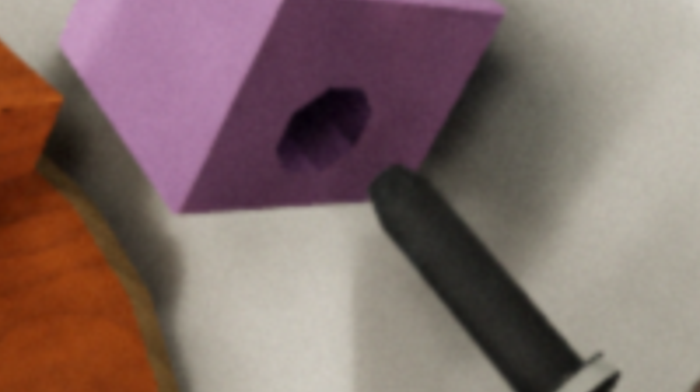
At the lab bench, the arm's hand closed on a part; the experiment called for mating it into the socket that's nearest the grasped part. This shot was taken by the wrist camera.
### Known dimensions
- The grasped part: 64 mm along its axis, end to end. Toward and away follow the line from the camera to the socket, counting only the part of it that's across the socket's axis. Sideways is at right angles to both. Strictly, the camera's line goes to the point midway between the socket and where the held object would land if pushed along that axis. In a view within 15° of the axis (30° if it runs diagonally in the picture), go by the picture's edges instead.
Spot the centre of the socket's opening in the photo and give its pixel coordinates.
(324, 131)
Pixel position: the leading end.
(383, 177)
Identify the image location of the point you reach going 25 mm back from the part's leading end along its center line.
(532, 358)
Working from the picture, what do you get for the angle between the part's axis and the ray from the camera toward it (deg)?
70°
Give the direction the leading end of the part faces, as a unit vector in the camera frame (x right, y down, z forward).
[-0.62, -0.66, 0.43]
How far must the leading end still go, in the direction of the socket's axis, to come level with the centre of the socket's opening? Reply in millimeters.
11.3 mm
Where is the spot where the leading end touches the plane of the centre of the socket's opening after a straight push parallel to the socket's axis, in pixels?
(329, 115)
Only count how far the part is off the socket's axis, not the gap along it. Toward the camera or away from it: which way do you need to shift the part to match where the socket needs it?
Away
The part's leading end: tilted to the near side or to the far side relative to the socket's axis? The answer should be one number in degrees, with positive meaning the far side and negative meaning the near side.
-13
